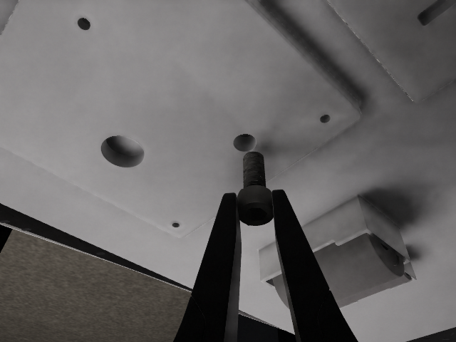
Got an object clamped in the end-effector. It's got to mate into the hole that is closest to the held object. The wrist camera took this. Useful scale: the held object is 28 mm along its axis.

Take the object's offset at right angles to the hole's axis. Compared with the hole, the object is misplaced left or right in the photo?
Right
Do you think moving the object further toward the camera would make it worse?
No
